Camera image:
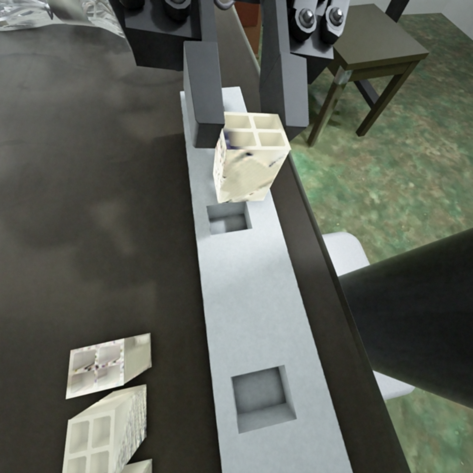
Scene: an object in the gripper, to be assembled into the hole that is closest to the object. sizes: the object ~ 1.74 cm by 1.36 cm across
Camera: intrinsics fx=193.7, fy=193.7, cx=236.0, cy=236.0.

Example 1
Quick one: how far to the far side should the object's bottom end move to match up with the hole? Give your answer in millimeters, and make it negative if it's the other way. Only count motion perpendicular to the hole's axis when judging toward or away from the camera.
-5.9
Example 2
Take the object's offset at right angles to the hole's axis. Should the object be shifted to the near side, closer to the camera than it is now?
Yes
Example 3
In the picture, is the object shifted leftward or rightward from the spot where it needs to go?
It's shifted rightward.
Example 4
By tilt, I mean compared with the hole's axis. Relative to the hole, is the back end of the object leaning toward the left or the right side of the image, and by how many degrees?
Toward the right side, 8 degrees
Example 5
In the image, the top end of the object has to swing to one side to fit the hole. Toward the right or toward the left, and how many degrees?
Toward the left, 8°
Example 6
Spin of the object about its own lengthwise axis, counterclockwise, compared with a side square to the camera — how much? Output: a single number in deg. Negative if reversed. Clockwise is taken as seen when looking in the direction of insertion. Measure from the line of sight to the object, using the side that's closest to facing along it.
+24
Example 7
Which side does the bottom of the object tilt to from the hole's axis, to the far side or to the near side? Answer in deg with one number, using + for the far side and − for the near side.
-1
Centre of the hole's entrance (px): (228, 217)
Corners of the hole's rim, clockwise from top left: (206, 205), (246, 200), (252, 228), (210, 235)
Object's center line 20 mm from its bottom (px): (251, 142)
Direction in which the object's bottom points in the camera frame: [-0.17, 0.39, 0.91]
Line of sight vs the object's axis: 39°
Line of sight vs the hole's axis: 28°
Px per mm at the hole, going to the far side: 2.0
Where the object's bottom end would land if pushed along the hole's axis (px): (237, 205)
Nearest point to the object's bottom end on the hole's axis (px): (228, 199)
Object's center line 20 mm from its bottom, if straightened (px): (241, 142)
